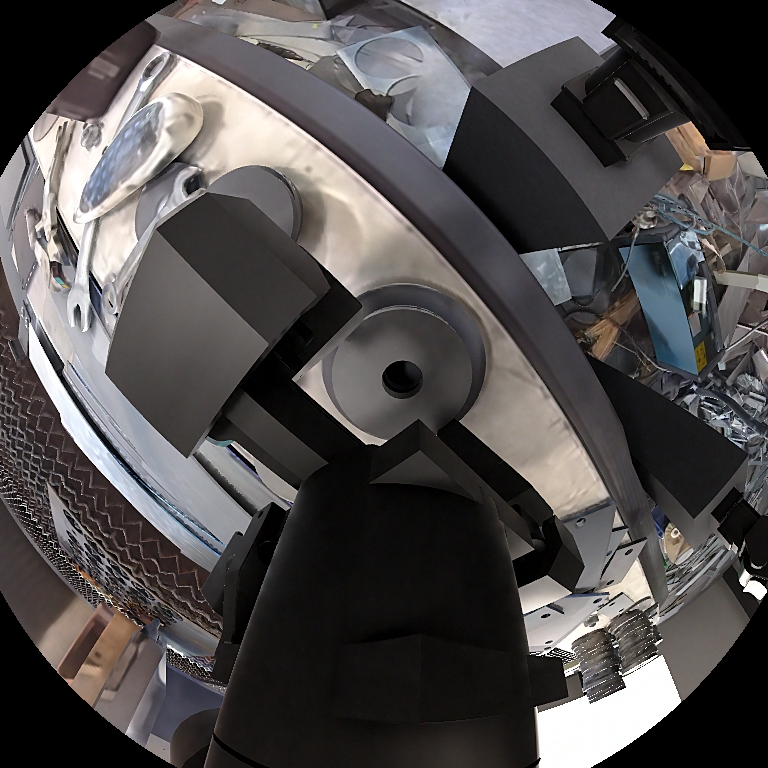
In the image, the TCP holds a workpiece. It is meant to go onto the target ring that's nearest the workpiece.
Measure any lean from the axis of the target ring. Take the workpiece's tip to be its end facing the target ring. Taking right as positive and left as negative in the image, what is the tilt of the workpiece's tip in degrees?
-3°
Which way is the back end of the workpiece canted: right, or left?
It's canted right.
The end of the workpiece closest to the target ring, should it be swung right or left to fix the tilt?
It should be swung right.
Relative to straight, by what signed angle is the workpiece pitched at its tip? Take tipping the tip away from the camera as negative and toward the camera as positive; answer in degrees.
+4°
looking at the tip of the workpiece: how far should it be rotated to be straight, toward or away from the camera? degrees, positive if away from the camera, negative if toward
+4°
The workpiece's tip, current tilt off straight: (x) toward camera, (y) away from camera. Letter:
x
